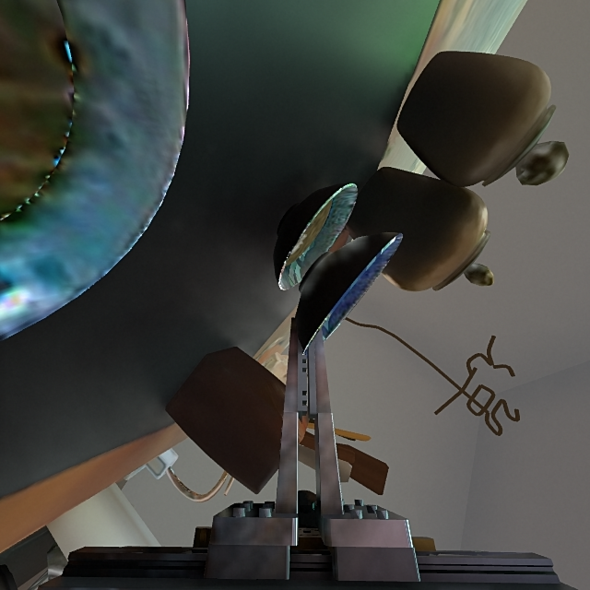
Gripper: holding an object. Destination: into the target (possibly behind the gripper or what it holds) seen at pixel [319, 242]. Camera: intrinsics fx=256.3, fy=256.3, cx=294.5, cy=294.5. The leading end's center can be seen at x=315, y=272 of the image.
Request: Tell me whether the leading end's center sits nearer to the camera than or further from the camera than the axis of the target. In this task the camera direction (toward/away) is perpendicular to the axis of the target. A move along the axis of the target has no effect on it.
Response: nearer
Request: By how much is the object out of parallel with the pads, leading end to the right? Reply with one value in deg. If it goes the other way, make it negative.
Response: -49
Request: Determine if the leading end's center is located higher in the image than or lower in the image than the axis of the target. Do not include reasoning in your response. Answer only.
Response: lower
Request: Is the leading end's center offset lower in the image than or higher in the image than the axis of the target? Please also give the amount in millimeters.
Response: lower, 17 mm
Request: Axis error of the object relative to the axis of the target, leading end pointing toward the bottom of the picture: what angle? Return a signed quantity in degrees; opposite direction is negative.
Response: 0
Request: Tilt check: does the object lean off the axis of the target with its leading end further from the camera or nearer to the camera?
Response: further
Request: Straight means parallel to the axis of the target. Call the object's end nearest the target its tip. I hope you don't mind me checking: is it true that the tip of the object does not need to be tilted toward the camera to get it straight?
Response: No
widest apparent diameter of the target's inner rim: 121 px
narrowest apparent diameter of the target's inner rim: 30 px
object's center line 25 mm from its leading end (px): x=349, y=298
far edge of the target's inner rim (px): x=327, y=250
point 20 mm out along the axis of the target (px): x=342, y=258
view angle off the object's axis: 75°
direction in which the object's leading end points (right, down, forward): [-0.75, -0.61, 0.27]
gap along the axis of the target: 16 mm
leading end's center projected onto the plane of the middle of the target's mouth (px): x=293, y=256
